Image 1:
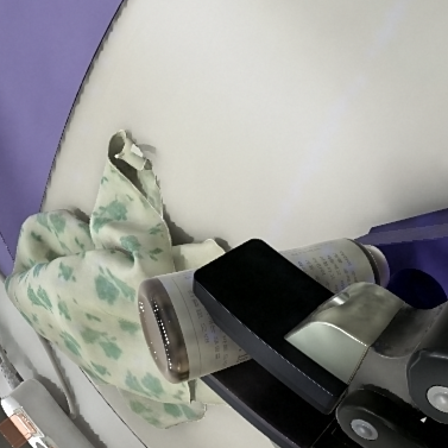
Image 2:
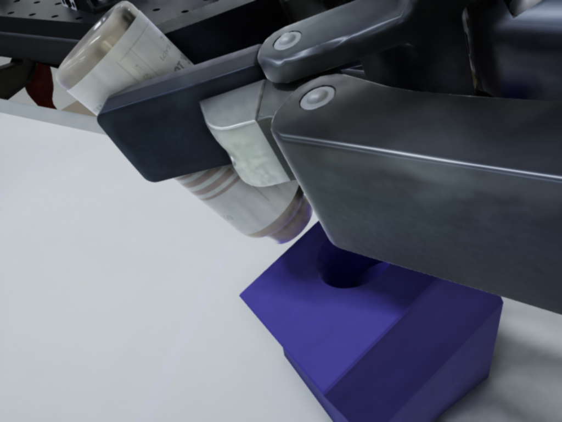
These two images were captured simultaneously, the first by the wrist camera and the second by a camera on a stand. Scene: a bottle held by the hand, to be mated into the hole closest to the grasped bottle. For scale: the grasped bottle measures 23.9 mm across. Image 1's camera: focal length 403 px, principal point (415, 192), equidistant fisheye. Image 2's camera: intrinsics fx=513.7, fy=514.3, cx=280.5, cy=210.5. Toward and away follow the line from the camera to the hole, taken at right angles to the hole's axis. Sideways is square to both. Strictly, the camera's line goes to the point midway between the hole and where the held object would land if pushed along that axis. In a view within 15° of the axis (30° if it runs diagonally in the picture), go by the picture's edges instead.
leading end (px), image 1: (370, 269)
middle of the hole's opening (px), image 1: (415, 303)
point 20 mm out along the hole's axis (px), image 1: (384, 327)
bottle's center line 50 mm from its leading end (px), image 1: (228, 313)
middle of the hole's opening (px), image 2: (356, 250)
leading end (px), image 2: (290, 220)
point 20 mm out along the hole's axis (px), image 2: (323, 202)
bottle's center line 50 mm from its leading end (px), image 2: (158, 100)
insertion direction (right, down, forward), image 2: [0.50, 0.66, 0.57]
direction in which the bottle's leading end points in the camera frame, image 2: [0.64, 0.58, 0.51]
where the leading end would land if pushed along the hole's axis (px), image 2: (308, 244)
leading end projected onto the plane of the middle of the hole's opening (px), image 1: (388, 259)

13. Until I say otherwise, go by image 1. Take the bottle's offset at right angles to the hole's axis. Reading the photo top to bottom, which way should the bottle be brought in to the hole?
Toward the bottom

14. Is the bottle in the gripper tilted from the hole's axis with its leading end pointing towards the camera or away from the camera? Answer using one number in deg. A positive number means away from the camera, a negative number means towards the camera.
-6

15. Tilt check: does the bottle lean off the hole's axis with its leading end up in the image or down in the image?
down

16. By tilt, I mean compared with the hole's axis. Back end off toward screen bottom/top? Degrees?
Toward screen top, 8°

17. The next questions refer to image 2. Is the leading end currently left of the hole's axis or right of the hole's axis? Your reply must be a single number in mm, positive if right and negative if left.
-10.0

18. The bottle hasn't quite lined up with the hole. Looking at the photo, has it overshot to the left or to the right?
It has overshot to the left.

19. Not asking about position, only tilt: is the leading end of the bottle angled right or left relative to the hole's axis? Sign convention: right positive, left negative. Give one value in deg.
+9

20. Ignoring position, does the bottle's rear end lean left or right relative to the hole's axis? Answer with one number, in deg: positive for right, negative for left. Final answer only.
-9
